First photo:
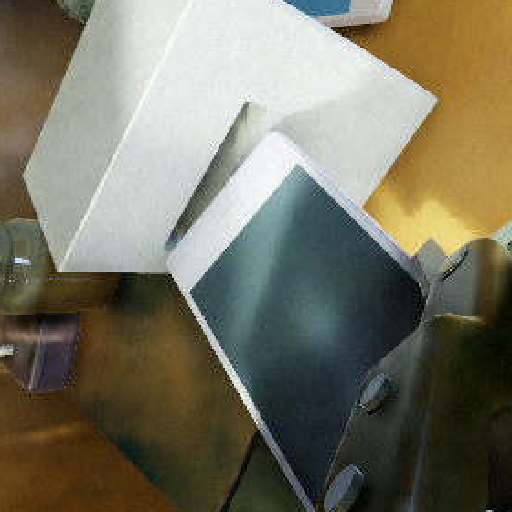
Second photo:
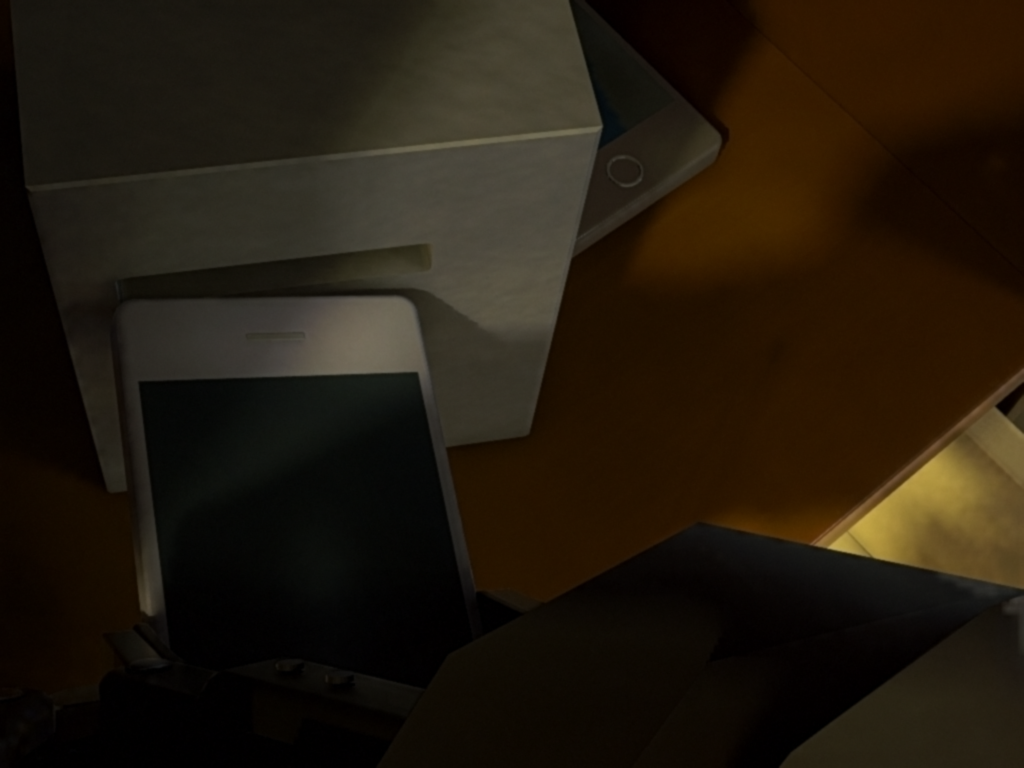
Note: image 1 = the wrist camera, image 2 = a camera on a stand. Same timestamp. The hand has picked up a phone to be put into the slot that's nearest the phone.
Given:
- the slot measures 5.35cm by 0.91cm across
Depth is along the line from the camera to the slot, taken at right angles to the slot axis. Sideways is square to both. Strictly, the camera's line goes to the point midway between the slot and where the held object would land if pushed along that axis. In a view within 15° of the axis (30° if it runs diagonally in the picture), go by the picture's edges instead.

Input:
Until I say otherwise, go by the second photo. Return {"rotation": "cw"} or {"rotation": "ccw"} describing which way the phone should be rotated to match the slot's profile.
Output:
{"rotation": "ccw"}

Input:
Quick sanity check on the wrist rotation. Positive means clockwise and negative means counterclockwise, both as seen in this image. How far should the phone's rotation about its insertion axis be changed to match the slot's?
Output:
-13°

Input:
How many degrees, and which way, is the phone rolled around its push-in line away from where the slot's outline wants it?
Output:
13° clockwise.

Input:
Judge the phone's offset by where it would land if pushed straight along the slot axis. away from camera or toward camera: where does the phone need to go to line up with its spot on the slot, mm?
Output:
toward camera, 4 mm

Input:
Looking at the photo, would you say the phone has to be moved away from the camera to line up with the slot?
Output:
No

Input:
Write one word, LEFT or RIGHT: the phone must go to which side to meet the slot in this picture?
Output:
RIGHT

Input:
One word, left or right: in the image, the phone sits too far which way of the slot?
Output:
left
